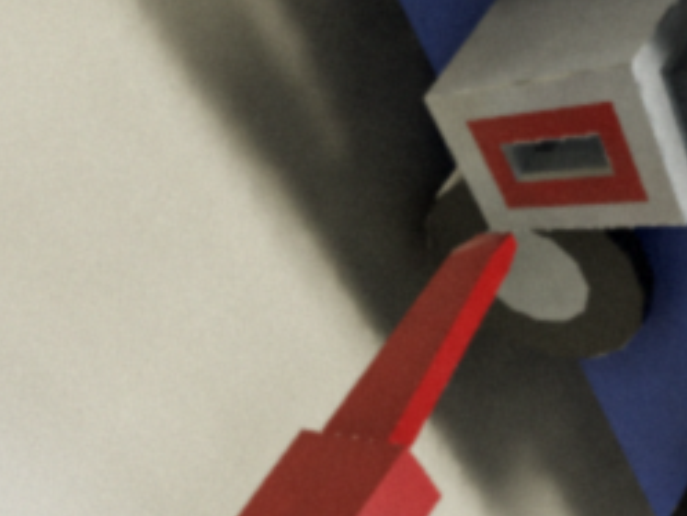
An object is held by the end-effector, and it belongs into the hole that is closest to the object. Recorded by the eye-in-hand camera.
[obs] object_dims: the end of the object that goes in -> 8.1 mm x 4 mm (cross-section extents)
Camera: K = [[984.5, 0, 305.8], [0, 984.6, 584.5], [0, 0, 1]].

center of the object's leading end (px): (497,238)
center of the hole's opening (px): (555,160)
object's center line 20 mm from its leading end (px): (416,351)
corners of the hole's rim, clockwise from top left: (503,147), (596,137), (609,173), (518,180)
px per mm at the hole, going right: 8.1
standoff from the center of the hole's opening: 7.3 mm
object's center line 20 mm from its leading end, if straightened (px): (417,352)
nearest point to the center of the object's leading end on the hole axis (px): (525,201)
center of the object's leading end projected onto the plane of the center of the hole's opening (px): (525,199)

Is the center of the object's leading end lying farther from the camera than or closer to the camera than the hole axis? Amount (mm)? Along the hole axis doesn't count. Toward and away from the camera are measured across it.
8.9 mm farther

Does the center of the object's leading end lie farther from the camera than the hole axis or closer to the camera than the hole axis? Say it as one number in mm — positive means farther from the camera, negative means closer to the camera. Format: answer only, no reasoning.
+8.9

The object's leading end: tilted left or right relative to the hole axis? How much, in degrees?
0 deg
